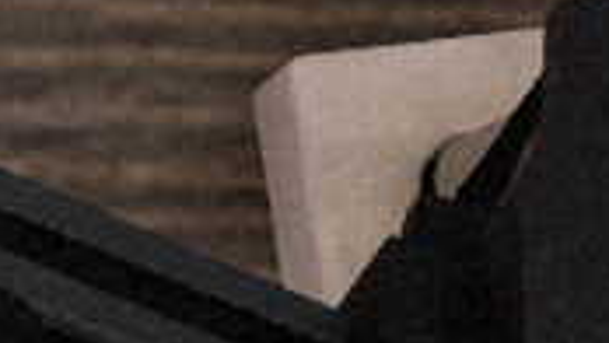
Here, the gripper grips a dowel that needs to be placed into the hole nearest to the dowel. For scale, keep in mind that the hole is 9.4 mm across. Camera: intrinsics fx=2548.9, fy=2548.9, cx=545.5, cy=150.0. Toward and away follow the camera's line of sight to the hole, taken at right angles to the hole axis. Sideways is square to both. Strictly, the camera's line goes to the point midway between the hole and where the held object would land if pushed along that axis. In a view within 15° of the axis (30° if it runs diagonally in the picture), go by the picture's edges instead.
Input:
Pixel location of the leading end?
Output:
(481, 183)

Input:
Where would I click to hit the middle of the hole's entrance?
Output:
(474, 188)

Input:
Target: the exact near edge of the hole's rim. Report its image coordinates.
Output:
(426, 211)

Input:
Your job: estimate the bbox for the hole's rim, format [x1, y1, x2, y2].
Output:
[422, 134, 527, 243]

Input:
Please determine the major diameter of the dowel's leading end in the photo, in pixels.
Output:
100 px

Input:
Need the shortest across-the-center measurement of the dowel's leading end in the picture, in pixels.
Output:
91 px

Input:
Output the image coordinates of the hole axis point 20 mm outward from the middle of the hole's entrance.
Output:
(547, 153)

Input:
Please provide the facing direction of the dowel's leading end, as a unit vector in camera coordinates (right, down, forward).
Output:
[-0.39, 0.19, 0.90]

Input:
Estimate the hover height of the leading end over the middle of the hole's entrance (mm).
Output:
3.2 mm

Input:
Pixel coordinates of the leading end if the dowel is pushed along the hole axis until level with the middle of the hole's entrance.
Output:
(470, 188)

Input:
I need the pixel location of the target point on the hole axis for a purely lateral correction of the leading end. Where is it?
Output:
(485, 183)

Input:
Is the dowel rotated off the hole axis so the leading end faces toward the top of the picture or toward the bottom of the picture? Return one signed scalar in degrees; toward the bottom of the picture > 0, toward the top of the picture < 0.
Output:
0.2
